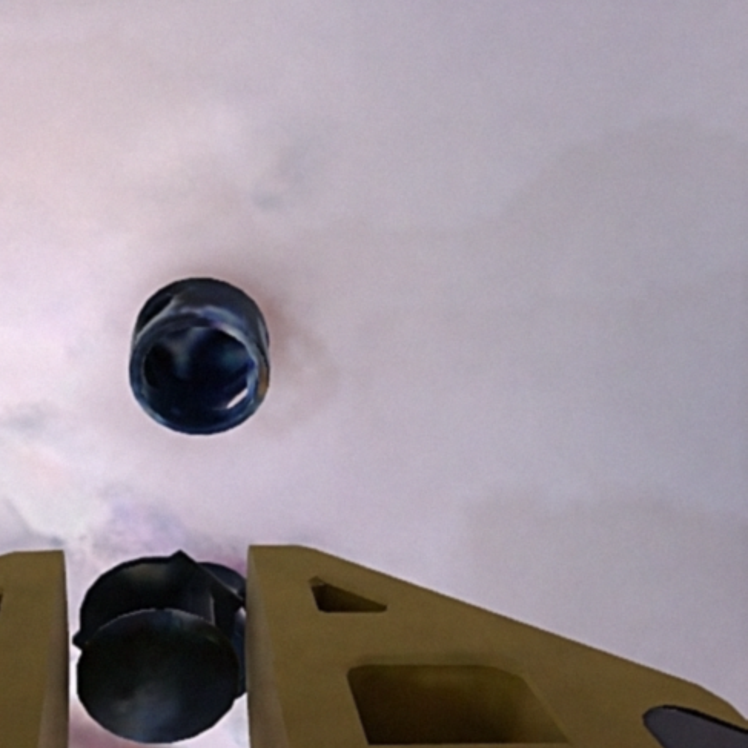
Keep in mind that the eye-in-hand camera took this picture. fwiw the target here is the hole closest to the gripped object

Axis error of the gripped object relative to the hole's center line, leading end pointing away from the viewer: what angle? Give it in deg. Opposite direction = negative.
1
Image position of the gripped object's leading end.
(156, 616)
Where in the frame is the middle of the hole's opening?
(198, 379)
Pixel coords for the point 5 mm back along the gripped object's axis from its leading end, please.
(157, 660)
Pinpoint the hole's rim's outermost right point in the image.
(257, 383)
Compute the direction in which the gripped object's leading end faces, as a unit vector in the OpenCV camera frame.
[-0.02, -0.39, 0.92]
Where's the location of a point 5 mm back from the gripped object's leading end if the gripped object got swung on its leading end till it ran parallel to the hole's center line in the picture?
(153, 661)
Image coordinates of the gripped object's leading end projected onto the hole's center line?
(187, 616)
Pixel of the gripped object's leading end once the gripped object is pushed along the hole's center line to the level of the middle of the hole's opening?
(176, 378)
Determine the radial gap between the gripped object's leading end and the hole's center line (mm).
2.6 mm
